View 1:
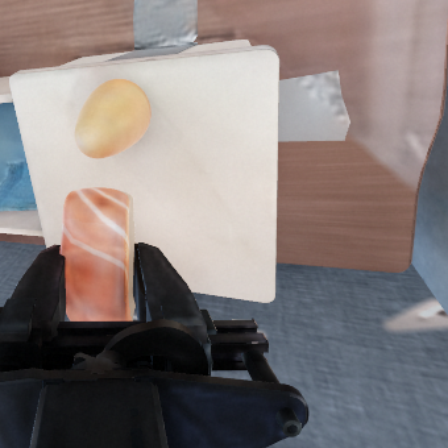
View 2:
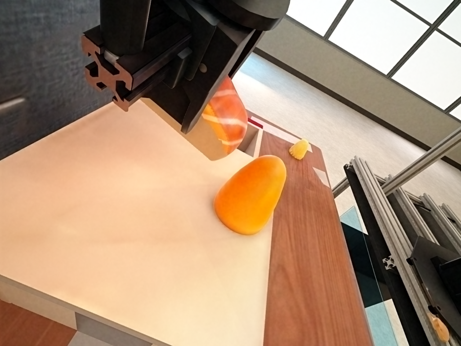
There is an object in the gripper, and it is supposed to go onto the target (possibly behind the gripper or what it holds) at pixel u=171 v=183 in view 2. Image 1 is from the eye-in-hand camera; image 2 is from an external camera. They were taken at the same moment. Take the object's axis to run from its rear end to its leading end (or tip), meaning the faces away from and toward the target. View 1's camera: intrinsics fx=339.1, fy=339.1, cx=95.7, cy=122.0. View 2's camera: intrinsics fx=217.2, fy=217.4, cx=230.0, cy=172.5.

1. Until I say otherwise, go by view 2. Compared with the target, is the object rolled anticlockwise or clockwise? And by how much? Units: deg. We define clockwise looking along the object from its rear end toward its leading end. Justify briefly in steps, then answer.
Across its leading end, its midline runs from [143, 76] to [224, 149]
Matched to the target, that would run from [143, 77] to [224, 149]
So it's rolled about 1° clockwise
Answer: Clockwise, 1°

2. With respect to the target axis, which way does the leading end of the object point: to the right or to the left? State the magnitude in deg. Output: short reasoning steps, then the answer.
Leading end at [186, 115]
10 mm back along its center line: [196, 103]
If it were straight, that would be at [192, 98]
The difference has a component of 5.9 px to the right
At about 2.17 px/mm, that's 5.9 / 2.17 = 2.7 mm
Its rear end leans asin(2.7 / 10) = 16° that way, so its leading end points to the left
Answer: Left, 16°

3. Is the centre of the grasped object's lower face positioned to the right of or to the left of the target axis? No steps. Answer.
Left

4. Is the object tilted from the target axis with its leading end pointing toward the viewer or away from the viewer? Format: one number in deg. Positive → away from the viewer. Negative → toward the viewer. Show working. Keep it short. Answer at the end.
If it were straight, the object would be seen about 60° from end-on
It's seen about 50° from end-on
Its rear end leans 60 - 50 = 10° toward the viewer, so its leading end points away from the viewer
Answer: 10

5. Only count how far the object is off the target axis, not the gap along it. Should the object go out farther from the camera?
No

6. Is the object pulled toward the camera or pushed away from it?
pushed
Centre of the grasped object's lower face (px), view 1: [105, 243]
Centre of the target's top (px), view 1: [137, 186]
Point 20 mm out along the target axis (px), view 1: [128, 205]
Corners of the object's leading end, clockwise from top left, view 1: [74, 188], [133, 189], [138, 300], [78, 295]
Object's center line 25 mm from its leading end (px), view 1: [91, 266]
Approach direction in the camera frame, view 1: [0.34, -0.33, 0.88]
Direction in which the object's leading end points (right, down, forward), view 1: [0.25, -0.02, 0.97]
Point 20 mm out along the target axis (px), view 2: [179, 161]
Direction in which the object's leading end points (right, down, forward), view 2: [-0.63, 0.42, 0.66]
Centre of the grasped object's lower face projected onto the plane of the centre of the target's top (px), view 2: [166, 174]
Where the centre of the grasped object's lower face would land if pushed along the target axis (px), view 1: [129, 195]

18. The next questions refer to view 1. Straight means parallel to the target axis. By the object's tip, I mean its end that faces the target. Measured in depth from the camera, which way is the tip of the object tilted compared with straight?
Away from the camera

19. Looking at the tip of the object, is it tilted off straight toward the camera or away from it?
Away

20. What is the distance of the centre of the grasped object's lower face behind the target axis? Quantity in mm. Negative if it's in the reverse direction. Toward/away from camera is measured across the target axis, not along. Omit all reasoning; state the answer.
7.9

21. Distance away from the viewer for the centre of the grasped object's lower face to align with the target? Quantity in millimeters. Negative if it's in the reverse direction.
-7.9
